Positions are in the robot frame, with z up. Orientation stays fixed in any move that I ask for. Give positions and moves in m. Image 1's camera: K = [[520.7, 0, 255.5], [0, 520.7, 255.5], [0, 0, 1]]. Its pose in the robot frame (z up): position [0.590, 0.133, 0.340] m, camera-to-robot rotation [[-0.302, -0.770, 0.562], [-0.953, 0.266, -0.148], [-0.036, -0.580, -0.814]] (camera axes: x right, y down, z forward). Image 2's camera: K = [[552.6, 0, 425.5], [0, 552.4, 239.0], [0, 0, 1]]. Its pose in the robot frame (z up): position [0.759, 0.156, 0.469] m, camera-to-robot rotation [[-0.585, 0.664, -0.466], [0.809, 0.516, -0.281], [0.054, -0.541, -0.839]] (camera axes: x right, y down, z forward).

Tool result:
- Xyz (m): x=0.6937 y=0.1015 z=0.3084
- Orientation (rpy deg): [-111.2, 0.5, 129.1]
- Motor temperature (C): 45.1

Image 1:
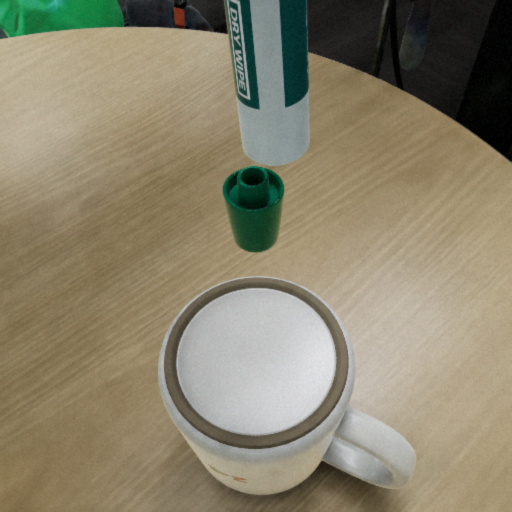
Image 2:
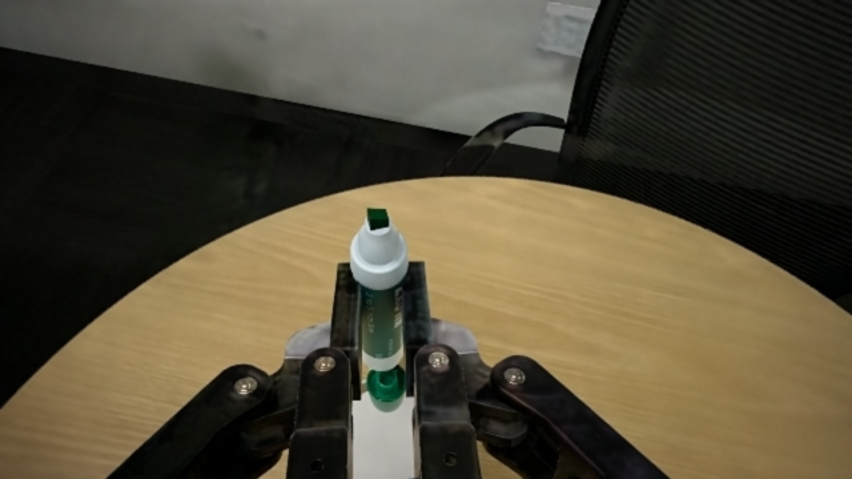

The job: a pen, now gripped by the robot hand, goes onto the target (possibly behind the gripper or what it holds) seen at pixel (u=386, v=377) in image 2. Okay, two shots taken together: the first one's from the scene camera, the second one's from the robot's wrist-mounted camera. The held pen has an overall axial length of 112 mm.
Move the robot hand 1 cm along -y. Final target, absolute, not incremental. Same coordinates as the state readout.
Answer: x=0.6937 y=0.0915 z=0.3084

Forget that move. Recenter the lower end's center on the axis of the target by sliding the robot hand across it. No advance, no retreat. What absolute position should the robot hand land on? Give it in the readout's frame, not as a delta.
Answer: x=0.6978 y=0.1074 z=0.3084
